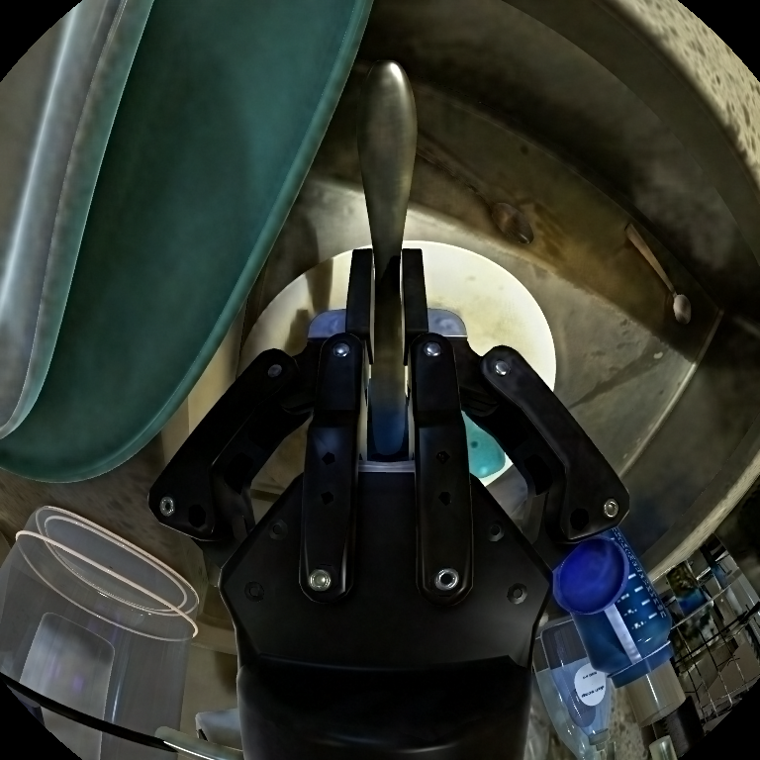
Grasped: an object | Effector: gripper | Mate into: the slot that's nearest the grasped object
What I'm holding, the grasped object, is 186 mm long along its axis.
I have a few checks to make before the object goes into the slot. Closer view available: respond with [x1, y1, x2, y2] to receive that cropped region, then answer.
[330, 350, 470, 490]
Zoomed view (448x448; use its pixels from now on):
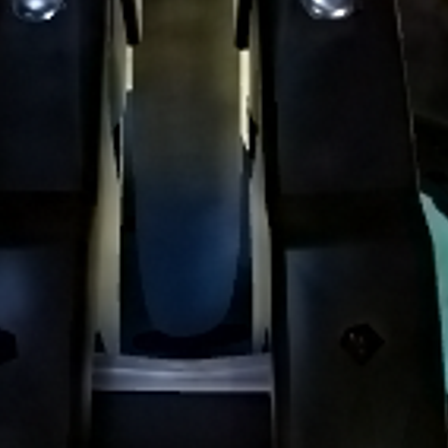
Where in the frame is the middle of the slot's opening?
(191, 337)
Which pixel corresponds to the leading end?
(189, 335)
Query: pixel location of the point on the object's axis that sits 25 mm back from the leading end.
(189, 234)
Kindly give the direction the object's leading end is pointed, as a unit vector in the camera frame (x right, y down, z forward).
[0.02, 0.80, 0.60]
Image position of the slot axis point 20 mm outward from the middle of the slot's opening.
(191, 250)
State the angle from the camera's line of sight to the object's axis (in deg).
40
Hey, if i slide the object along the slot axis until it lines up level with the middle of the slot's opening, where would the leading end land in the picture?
(189, 337)
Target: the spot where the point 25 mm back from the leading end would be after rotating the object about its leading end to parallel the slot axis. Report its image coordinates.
(188, 224)
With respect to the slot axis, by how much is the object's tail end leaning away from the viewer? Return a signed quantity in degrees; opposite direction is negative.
-6
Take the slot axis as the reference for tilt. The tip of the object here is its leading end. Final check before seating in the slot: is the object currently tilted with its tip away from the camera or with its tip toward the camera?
It is tilted with its tip 6° away from the camera.
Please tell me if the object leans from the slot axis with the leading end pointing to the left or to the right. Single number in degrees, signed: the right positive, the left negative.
0
